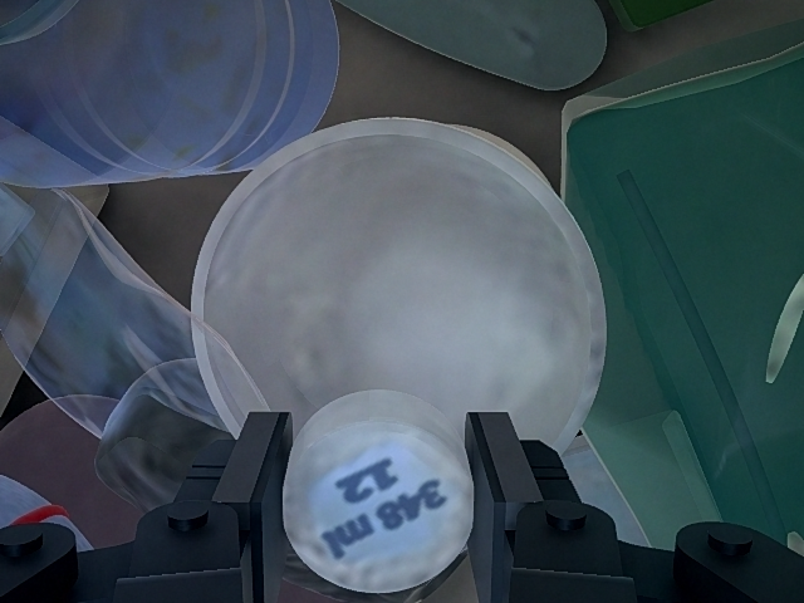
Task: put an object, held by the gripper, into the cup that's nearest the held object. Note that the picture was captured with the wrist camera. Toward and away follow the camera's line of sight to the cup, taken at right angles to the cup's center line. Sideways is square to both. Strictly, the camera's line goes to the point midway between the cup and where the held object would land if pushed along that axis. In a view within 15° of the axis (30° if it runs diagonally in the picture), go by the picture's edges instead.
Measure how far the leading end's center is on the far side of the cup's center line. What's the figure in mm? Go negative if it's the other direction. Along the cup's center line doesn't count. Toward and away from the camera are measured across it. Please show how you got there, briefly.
Leading end at (378, 472), cup at (390, 333)
Gap along the axis ≈ 13.5 mm
Pushed straight in, it lands at (392, 441)
Its miss has a component of 94.9 px to the far side
Scale that way ≈ 5.14 px/mm
Offset = 94.9 / 5.14 = 18.5 mm
Final answer: +18.5
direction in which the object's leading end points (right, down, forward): [-0.03, -0.27, 0.96]
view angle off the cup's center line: 19°
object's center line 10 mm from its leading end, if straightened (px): (366, 498)
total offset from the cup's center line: 20.6 mm
